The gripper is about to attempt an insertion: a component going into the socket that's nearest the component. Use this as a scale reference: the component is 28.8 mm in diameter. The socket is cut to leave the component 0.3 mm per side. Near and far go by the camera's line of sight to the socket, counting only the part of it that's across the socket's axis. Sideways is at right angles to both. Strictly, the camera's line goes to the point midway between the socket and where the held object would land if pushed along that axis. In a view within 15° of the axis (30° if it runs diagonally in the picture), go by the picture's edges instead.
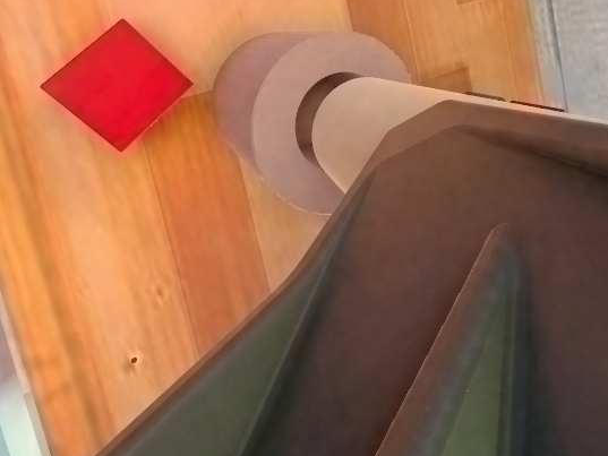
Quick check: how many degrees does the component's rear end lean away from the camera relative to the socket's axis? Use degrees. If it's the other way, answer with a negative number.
-9
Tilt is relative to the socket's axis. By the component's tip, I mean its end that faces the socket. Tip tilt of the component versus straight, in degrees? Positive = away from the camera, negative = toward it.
+9°
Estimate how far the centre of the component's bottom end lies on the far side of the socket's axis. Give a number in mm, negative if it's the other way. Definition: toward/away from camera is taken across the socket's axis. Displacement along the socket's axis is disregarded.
-0.3
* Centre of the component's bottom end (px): (364, 131)
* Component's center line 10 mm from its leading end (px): (377, 138)
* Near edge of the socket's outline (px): (299, 104)
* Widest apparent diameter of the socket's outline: 103 px
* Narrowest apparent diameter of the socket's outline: 90 px
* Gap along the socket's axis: 14.4 mm
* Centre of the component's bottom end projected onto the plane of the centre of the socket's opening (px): (342, 122)
